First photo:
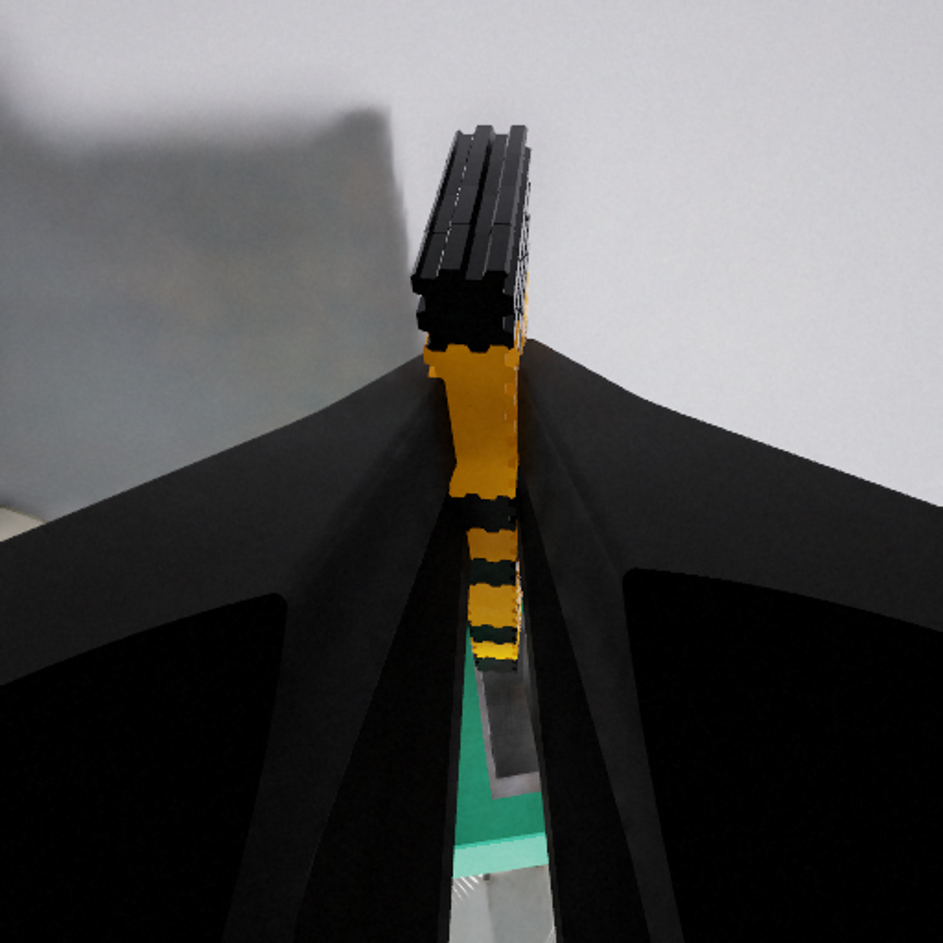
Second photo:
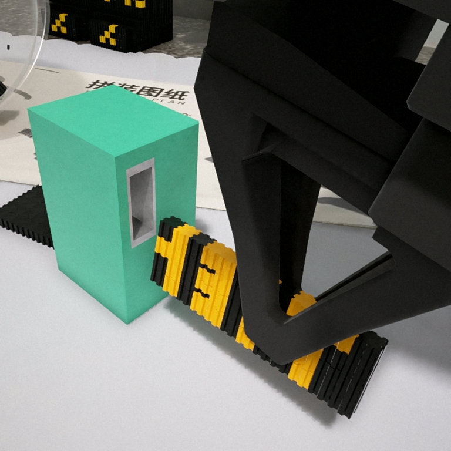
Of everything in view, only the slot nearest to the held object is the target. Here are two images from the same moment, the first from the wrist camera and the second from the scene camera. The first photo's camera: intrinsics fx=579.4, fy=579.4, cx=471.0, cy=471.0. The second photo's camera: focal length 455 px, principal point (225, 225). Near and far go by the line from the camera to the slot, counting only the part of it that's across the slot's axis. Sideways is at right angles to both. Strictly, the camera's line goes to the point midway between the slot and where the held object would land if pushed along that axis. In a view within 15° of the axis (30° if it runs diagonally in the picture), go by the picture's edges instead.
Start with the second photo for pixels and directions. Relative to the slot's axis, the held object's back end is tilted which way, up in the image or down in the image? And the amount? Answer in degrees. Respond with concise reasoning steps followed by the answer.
Leading end at (160, 247)
50 mm back along its center line: (281, 325)
If it were straight, that would be at (282, 326)
The difference has a component of 0.8 px up in the image
At about 3.54 px/mm, that's 0.8 / 3.54 = 0.2 mm
Its back end leans asin(0.2 / 50) = 0° that way
=> 0°

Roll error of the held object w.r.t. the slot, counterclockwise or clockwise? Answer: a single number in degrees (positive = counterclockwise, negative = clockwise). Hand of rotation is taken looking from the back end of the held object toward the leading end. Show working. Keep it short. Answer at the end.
Across its leading end, its midline runs from (155, 276) to (166, 217)
Matched to the slot, that would run from (161, 273) to (159, 219)
So it's rolled about 14° clockwise
=> -14

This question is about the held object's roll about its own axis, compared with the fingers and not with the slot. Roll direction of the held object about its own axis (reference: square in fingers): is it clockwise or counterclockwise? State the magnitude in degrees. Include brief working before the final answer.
Across its leading end, its midline runs from (155, 276) to (166, 217)
Square in the fingers, that would run from (158, 275) to (163, 218)
So it's rolled about 6° clockwise
=> clockwise, 6°

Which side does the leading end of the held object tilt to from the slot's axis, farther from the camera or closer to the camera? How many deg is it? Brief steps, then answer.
If it were straight, the held object would be seen about 56° from end-on
It's seen about 55° from end-on
Its back end leans 56 - 55 = 1° closer to the camera, so its leading end points farther from the camera
=> farther, 1°

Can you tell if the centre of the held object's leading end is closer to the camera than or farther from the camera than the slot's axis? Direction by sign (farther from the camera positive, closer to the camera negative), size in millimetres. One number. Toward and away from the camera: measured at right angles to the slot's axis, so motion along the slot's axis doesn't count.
8.9
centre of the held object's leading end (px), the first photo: (502, 610)
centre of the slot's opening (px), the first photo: (510, 697)
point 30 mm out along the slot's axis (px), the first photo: (506, 627)
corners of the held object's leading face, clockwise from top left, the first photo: (489, 553), (525, 556), (517, 675), (477, 671)
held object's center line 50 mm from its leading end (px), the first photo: (494, 422)
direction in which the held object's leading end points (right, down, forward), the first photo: [0.06, 0.62, 0.78]
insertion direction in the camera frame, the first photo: [0.07, 0.63, 0.77]
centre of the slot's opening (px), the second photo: (142, 204)
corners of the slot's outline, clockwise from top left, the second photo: (129, 176), (152, 166), (153, 229), (133, 241)
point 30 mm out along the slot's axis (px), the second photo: (209, 245)
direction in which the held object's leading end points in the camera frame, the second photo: [-0.76, -0.42, 0.50]
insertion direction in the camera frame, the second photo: [-0.76, -0.43, 0.48]
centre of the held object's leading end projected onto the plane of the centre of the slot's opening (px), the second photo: (141, 235)
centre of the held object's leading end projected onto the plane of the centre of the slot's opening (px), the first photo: (504, 631)
